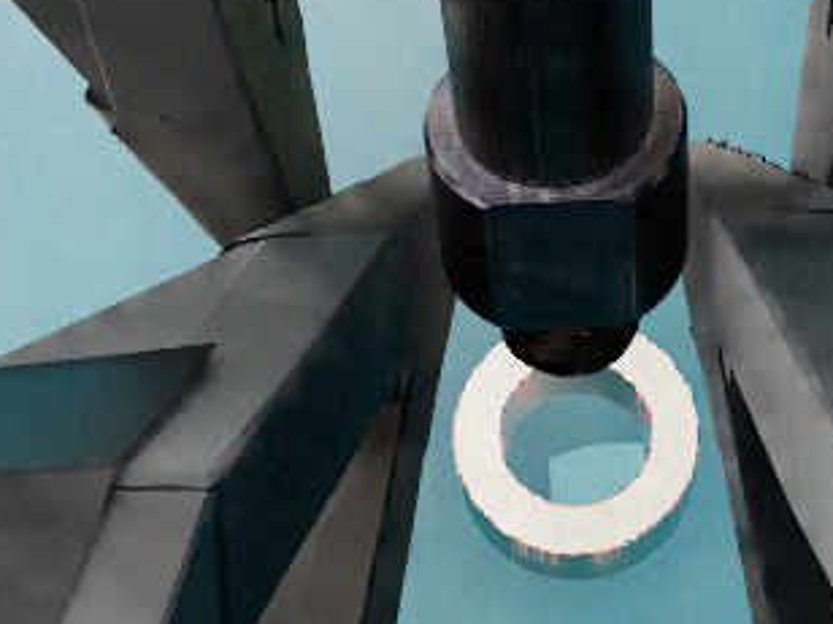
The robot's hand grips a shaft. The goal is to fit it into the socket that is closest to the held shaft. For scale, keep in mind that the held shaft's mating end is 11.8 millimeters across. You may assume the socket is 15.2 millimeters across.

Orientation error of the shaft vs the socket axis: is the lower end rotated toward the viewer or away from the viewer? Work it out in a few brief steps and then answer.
Lower end at [568, 329]
30 mm back along its center line: [550, 83]
If it were straight, that would be at [560, 175]
The difference has a component of 98.8 px away from the viewer
At about 12.18 px/mm, that's 98.8 / 12.18 = 8.1 mm
Its top leans asin(8.1 / 30) = 16° that way, so its lower end points toward the viewer
Answer: toward

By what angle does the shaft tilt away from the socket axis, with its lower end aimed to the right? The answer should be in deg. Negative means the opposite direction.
1

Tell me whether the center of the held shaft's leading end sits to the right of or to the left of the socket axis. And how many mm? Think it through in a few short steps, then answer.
Lower end at [568, 329], socket at [576, 431]
Gap along the axis ≈ 34.3 mm
Pushed straight in, it lands at [575, 454]
Its miss has a component of 2.1 px to the left
Scale that way ≈ 9.91 px/mm
Offset = 2.1 / 9.91 = 0.2 mm
Answer: left, 0.2 mm

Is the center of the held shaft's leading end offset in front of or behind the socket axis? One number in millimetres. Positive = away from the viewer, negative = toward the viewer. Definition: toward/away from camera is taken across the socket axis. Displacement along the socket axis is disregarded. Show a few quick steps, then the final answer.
Lower end at [568, 329], socket at [576, 431]
Gap along the axis ≈ 34.3 mm
Pushed straight in, it lands at [575, 454]
Its miss has a component of 22.7 px toward the viewer
Scale that way ≈ 9.55 px/mm
Offset = 22.7 / 9.55 = 2.4 mm
Answer: -2.4
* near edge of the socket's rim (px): [580, 506]
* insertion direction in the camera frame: [0.01, 0.48, 0.88]
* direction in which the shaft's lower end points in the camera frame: [0.04, 0.70, 0.72]
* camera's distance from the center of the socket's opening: 20.0 cm
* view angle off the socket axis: 19°
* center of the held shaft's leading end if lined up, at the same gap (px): [569, 303]
